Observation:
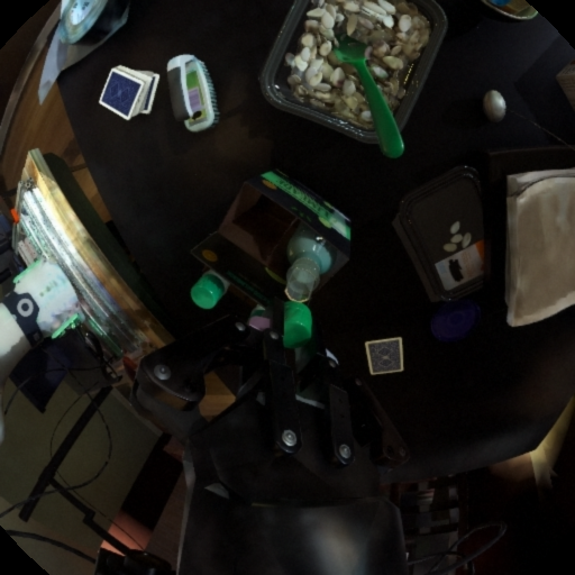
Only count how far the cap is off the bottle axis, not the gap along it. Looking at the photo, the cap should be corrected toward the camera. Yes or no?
Yes

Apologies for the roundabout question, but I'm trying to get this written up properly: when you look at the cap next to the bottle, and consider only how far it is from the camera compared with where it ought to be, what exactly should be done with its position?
Move it closer to the camera

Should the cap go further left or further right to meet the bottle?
left

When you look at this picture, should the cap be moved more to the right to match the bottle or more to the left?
left

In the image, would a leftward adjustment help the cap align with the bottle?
Yes

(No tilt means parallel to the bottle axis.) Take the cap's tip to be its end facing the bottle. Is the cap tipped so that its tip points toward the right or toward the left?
Its tip points toward the left.
